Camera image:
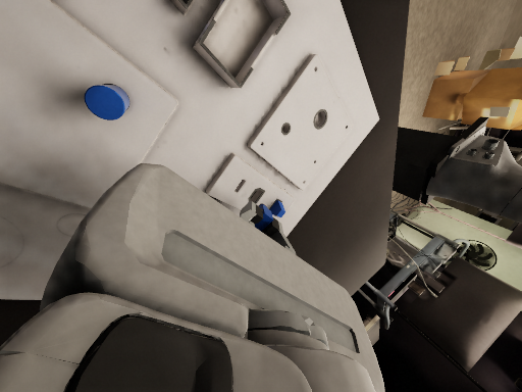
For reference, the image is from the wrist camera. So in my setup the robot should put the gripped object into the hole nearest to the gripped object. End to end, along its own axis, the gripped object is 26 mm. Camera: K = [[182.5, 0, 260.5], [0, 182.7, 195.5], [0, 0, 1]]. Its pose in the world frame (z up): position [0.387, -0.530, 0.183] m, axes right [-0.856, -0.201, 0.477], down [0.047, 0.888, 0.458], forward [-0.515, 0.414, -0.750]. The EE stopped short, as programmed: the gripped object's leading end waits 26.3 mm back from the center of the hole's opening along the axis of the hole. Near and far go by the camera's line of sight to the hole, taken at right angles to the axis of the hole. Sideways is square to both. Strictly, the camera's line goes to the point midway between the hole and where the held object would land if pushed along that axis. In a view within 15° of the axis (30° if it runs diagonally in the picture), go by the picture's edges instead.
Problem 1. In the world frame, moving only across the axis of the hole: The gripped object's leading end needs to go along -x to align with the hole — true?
yes

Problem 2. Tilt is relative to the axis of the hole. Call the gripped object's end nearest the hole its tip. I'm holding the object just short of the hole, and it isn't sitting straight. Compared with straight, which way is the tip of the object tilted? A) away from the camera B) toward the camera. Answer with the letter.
A

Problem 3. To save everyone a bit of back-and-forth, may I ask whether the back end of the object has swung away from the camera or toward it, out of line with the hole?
Toward

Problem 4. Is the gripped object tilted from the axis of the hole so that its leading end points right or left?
right

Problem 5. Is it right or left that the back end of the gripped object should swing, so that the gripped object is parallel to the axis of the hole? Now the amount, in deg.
16° right

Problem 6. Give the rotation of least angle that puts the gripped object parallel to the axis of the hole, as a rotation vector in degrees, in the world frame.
[1, -24, 0]

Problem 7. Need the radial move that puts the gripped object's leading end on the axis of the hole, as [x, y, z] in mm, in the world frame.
[-9.2, -2.2, 0.0]
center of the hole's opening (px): (255, 196)
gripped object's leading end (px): (259, 209)
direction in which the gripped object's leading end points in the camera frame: [-0.09, -0.45, 0.89]
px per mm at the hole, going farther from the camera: 0.6
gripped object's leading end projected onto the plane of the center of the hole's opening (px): (248, 198)
